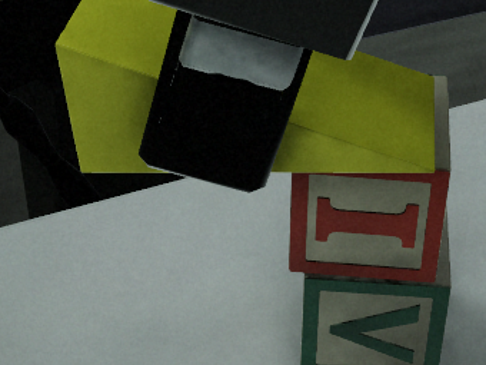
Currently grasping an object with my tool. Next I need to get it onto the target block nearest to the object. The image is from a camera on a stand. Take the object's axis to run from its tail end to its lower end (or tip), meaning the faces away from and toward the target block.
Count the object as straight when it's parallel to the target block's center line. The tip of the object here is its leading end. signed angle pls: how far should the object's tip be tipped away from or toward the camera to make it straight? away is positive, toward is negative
+4°
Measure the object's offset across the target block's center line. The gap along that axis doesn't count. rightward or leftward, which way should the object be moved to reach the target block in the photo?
rightward
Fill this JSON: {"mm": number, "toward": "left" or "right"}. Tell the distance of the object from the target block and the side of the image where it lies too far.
{"mm": 20.1, "toward": "left"}
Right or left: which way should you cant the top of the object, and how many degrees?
Right, 6 degrees
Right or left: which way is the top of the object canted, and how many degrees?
Left, 6 degrees
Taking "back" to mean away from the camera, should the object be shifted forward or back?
back
